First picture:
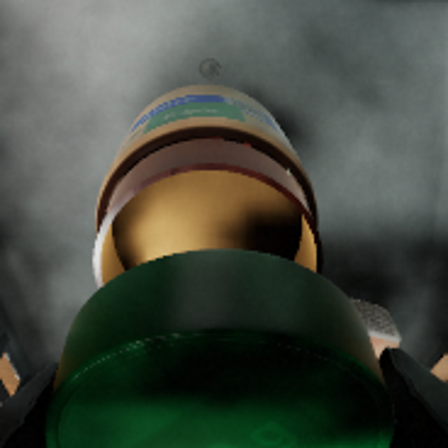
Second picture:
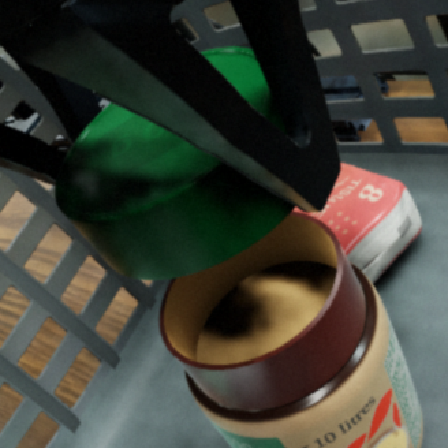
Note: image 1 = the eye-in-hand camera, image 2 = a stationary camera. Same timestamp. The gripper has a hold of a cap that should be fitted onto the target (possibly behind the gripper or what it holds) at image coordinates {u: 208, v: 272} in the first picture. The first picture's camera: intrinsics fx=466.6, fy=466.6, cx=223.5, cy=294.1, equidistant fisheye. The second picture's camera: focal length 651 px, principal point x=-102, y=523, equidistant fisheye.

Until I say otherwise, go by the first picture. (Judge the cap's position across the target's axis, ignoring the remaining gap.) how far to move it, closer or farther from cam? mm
closer, 8.5 mm
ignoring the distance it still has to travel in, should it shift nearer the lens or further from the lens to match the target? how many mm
nearer the lens, 8.5 mm
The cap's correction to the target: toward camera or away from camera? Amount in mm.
Toward camera, 8.5 mm.
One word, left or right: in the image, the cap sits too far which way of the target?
right
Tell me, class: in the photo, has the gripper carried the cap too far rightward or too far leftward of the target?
It has carried it too far rightward.
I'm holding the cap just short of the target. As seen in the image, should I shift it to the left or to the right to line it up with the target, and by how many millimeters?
To the left, 1.1 mm
